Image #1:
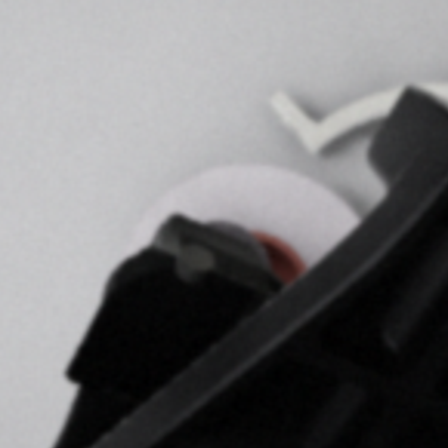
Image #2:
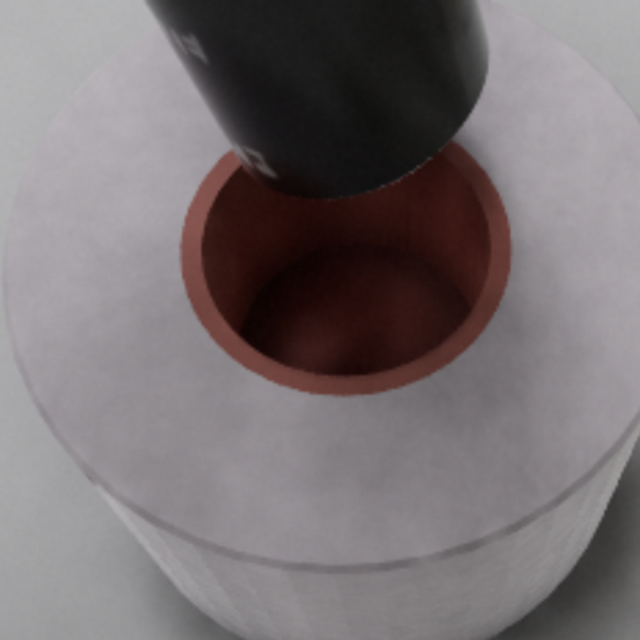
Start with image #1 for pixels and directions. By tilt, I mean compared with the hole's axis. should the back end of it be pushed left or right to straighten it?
right

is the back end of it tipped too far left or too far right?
left

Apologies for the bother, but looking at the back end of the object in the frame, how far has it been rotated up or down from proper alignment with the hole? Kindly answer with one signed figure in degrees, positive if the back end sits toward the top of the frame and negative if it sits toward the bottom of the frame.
-9°

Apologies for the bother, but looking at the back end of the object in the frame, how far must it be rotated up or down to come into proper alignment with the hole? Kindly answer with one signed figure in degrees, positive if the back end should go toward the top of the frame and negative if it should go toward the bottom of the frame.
+9°

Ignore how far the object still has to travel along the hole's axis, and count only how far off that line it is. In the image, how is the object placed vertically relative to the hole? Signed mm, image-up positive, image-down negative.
+7.7 mm

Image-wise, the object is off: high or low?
High

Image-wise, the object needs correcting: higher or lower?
Lower

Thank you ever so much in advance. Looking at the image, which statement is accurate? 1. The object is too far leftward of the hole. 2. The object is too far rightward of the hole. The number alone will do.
1

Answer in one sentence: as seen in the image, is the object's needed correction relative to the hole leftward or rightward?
Its needed correction is rightward.

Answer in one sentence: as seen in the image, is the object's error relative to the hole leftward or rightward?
Its error is leftward.
